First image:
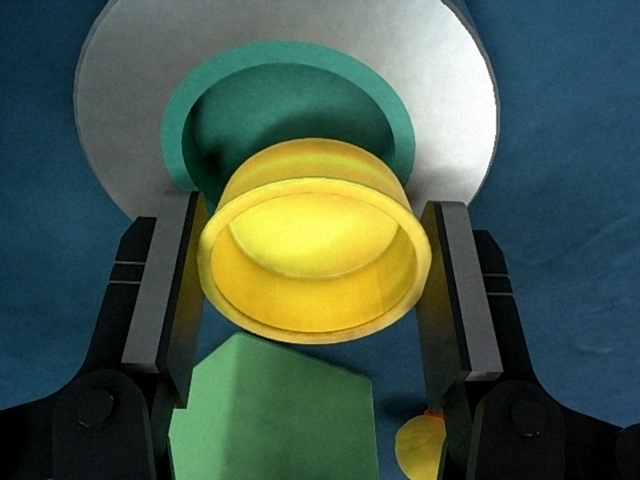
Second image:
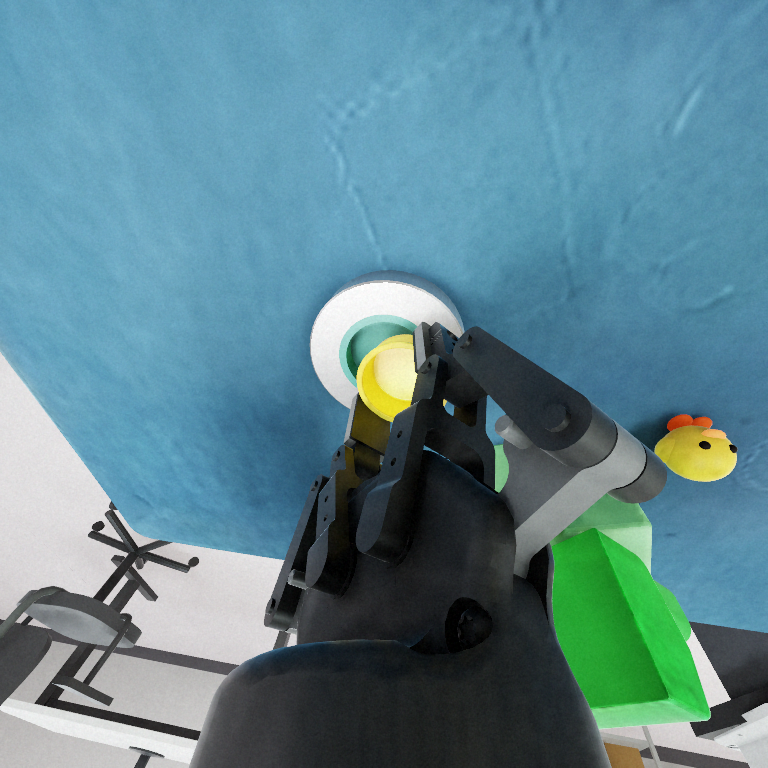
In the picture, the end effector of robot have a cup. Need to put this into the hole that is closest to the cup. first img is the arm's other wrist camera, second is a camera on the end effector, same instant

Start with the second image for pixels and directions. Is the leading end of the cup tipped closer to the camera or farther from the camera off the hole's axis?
farther
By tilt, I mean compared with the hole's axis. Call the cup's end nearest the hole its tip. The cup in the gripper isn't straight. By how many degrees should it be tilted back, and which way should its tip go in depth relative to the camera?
3°, tip toward the camera
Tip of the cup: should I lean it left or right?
Left.
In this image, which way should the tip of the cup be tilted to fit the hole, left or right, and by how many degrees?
Left, 4 degrees
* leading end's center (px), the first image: (314, 215)
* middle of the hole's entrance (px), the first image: (289, 160)
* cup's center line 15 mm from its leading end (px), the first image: (314, 262)
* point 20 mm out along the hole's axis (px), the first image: (284, 227)
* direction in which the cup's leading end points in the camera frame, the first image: [-0.01, -0.68, 0.73]
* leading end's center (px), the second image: (407, 369)
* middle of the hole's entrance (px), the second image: (386, 360)
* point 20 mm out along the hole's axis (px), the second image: (380, 379)
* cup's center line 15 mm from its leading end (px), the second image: (403, 382)
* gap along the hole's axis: 5.4 mm
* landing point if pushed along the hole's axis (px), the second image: (408, 364)
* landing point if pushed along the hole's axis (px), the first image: (314, 198)
